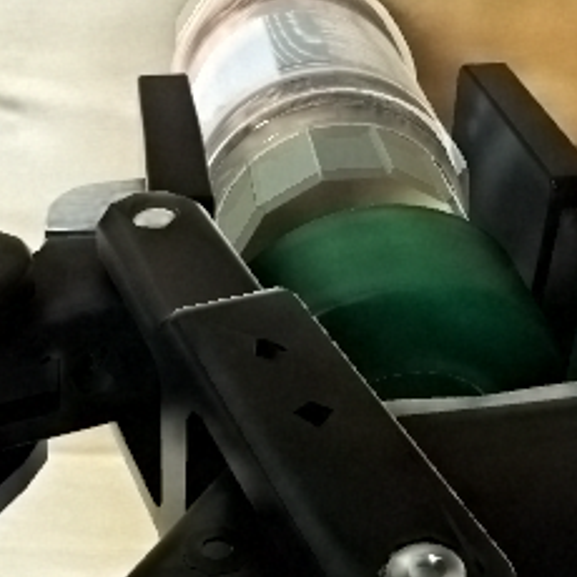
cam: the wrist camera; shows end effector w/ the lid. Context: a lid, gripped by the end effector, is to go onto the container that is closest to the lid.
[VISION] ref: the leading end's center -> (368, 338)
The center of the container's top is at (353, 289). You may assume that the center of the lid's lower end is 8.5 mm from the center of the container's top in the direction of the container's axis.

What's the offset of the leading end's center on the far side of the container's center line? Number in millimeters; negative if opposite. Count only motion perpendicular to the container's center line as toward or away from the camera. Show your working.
Leading end at (368, 338), container at (353, 289)
Gap along the axis ≈ 8.5 mm
Pushed straight on, it lands at (358, 303)
Its miss has a component of 15.0 px to the far side
Scale that way ≈ 6.66 px/mm
Offset = 15.0 / 6.66 = 2.3 mm
=> 2.3
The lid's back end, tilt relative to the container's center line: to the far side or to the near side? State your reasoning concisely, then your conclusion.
If it were straight, the lid would be seen about 33° from end-on
It's seen about 42° from end-on
Its back end leans 42 - 33 = 9° to the far side, so its leading end points to the near side
=> far side
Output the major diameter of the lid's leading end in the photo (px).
325 px
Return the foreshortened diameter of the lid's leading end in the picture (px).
240 px
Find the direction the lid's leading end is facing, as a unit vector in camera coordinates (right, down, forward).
[-0.01, -0.44, 0.90]
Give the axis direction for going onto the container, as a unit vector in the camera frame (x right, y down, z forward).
[0.04, -0.30, 0.95]
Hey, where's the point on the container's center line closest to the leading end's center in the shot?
(364, 323)
